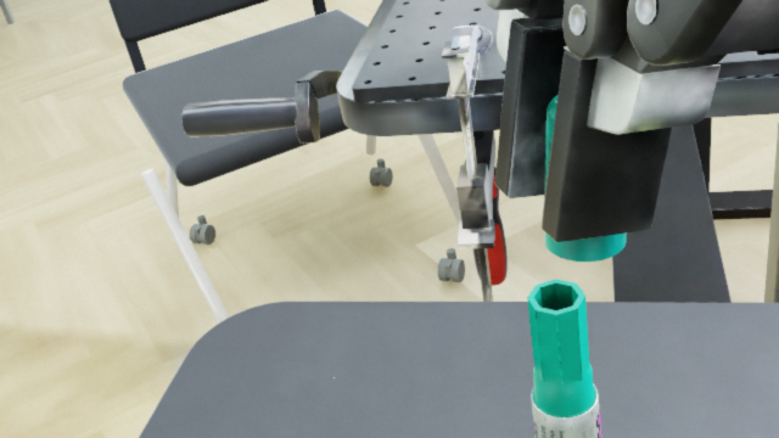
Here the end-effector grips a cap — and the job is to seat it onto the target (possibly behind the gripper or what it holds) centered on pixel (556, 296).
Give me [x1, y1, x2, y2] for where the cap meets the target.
[520, 170, 720, 370]
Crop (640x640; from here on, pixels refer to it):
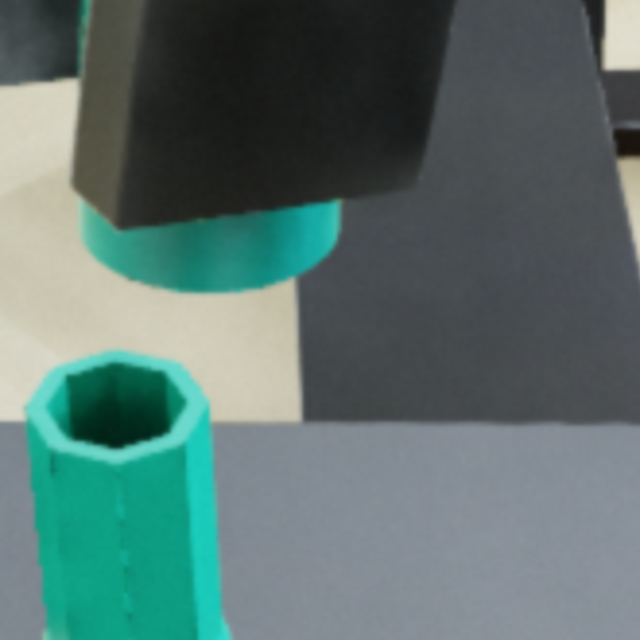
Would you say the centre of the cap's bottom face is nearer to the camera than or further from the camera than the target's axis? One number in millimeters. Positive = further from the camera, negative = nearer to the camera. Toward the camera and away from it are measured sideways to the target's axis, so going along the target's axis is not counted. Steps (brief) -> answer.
Lower end at (205, 225), target at (115, 405)
Gap along the axis ≈ 17.1 mm
Pushed straight on, it lands at (216, 425)
Its miss has a component of 25.6 px nearer to the camera
Scale that way ≈ 8.87 px/mm
Offset = 25.6 / 8.87 = 2.9 mm
Final answer: -2.9
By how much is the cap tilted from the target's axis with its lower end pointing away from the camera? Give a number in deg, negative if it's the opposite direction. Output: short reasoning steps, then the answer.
Lower end at (205, 225)
10 mm back along its center line: (204, 95)
If it were straight, that would be at (197, 99)
The difference has a component of 4.4 px further from the camera
At about 8.22 px/mm, that's 4.4 / 8.22 = 0.5 mm
Its upper end leans asin(0.5 / 10) = 3° that way, so its lower end points nearer to the camera
Final answer: -3
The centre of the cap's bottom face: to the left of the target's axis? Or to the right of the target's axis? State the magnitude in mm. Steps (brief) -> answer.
Lower end at (205, 225), target at (115, 405)
Gap along the axis ≈ 17.1 mm
Pushed straight on, it lands at (216, 425)
Its miss has a component of 99.0 px to the right
Scale that way ≈ 14.31 px/mm
Offset = 99.0 / 14.31 = 6.9 mm
Final answer: 6.9 mm right
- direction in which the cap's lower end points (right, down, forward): [0.11, 0.86, 0.49]
